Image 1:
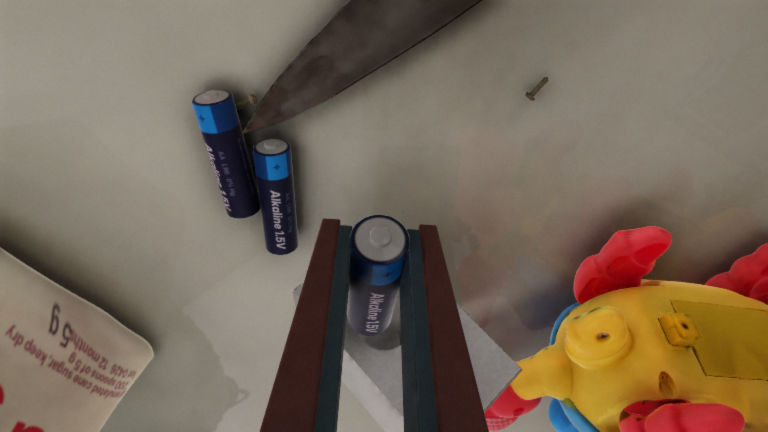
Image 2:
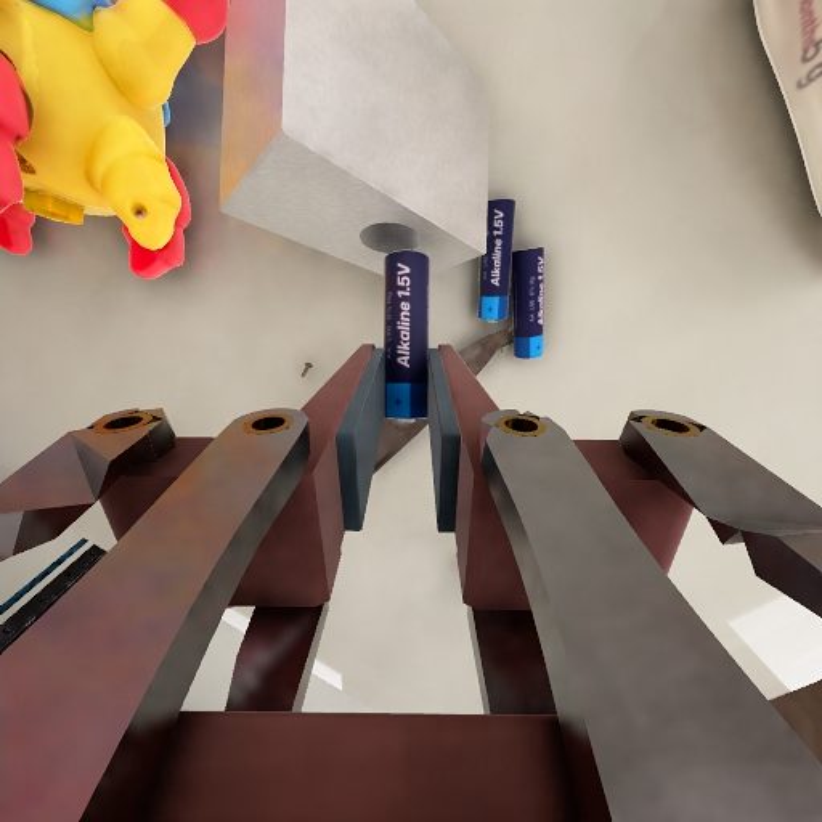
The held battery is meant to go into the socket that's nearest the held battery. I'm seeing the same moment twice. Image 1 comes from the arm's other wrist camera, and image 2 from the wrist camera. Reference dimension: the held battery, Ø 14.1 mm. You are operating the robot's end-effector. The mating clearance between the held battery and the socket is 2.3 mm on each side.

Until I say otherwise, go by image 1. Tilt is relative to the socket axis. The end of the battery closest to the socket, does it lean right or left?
It leans right.

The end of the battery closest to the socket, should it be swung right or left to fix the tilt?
It should be swung left.

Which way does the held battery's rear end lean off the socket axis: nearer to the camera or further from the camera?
further

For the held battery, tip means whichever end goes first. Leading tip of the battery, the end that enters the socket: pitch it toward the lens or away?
Away
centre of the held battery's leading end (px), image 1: (369, 314)
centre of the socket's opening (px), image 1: (383, 321)
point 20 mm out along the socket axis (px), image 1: (390, 302)
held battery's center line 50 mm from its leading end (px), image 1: (380, 236)
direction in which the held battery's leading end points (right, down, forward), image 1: [-0.08, 0.54, 0.84]
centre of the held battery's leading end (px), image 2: (406, 258)
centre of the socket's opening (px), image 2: (390, 239)
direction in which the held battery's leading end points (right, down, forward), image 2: [0.00, -1.00, -0.05]
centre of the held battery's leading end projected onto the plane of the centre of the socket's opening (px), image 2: (407, 240)
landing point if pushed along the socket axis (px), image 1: (368, 319)
